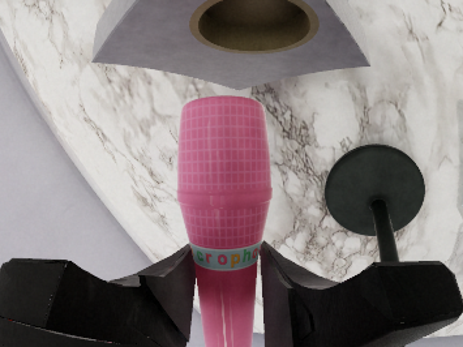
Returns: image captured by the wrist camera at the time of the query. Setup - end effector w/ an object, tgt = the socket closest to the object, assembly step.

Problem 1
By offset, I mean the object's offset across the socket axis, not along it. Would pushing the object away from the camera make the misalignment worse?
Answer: Yes

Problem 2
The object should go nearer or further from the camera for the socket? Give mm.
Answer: Nearer, 29.4 mm.

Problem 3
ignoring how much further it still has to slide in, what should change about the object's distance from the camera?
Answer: make it closer

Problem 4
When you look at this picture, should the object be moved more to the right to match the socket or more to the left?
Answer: right

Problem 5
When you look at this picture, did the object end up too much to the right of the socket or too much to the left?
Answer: left

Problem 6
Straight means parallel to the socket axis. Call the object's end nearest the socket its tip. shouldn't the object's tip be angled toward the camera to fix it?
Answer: no

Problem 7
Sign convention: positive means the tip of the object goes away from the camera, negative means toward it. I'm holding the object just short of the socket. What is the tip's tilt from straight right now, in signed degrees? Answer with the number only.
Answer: -4
